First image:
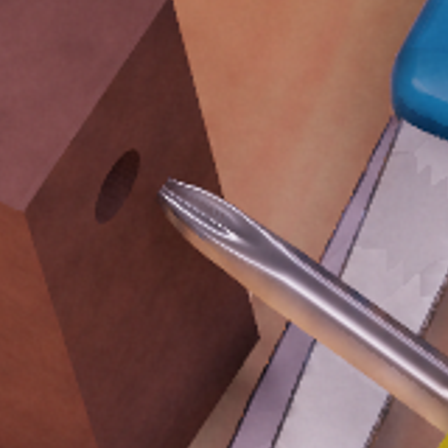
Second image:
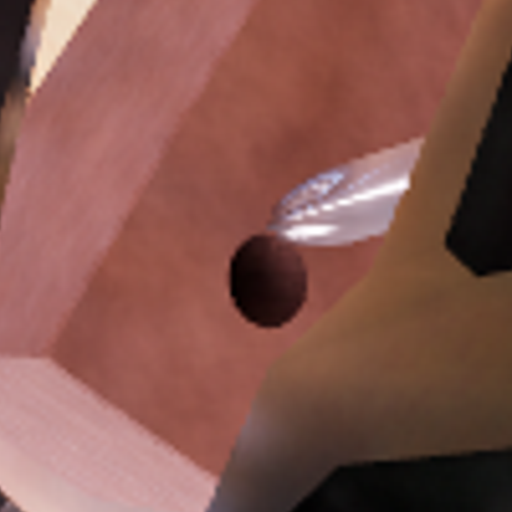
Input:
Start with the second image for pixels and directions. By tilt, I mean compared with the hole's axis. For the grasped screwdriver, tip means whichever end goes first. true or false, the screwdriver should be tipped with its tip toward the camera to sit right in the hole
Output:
false
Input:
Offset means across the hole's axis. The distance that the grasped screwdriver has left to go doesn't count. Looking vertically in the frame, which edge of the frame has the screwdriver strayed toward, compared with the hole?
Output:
The top edge
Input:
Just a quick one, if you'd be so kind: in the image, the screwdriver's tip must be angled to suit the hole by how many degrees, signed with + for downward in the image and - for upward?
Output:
-9°
